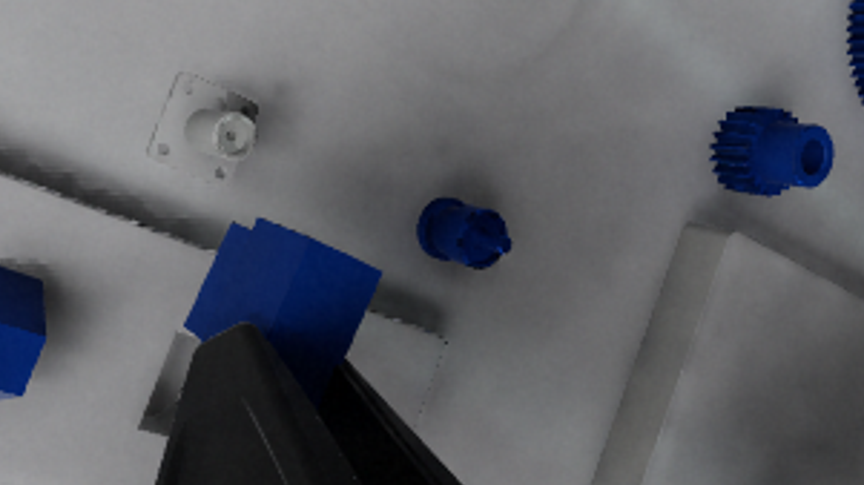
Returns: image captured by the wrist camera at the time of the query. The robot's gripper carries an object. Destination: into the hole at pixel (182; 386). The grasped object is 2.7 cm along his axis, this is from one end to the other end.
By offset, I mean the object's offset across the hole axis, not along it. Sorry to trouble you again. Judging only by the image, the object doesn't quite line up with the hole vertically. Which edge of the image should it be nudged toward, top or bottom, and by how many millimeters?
Bottom, 27 mm
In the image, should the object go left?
No
